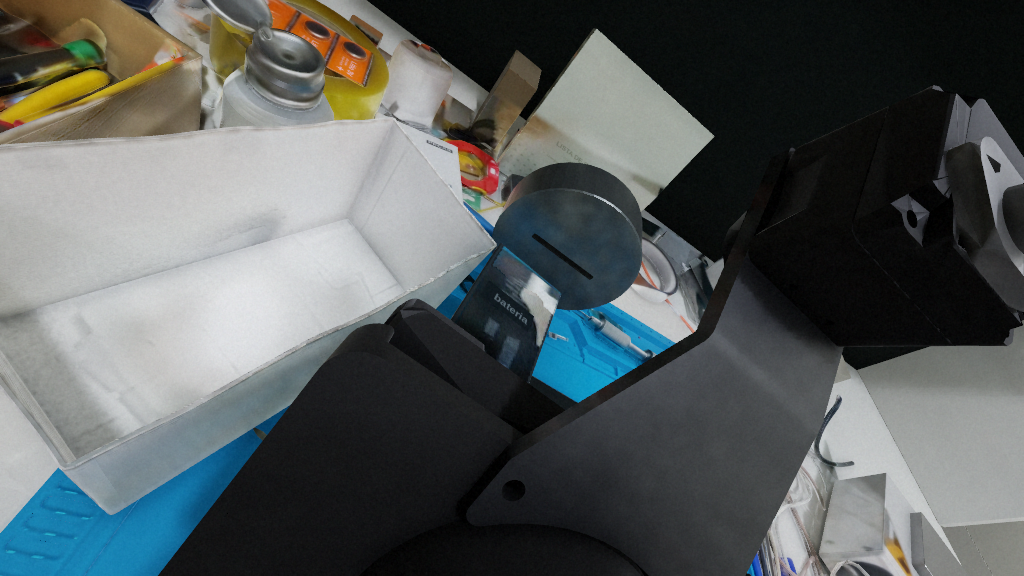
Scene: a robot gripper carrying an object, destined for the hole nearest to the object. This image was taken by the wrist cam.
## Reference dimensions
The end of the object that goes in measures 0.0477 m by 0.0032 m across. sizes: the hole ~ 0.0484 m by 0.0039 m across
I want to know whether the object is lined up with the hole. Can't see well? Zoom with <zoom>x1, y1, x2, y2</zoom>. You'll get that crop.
<zoom>450, 160, 660, 370</zoom>
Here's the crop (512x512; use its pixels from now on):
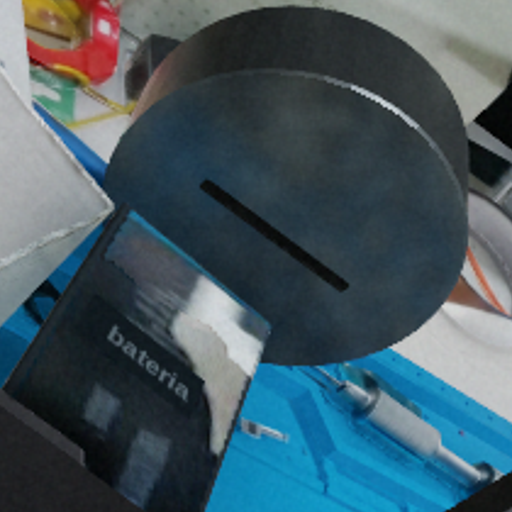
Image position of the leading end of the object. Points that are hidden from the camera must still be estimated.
(197, 266)
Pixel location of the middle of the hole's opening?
(276, 237)
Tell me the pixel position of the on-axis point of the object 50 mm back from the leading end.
(127, 407)
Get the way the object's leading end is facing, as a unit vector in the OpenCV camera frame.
[0.32, -0.61, 0.73]
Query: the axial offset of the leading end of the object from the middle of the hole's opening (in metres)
0.0226 m
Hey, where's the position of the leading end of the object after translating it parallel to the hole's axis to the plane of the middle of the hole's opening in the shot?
(215, 211)
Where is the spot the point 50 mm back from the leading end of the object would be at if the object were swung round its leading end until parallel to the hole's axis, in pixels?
(146, 419)
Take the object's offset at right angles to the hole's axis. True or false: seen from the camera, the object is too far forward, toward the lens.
True
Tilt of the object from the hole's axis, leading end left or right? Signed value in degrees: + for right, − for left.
+5
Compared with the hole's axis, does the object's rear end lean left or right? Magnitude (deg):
left, 5 degrees
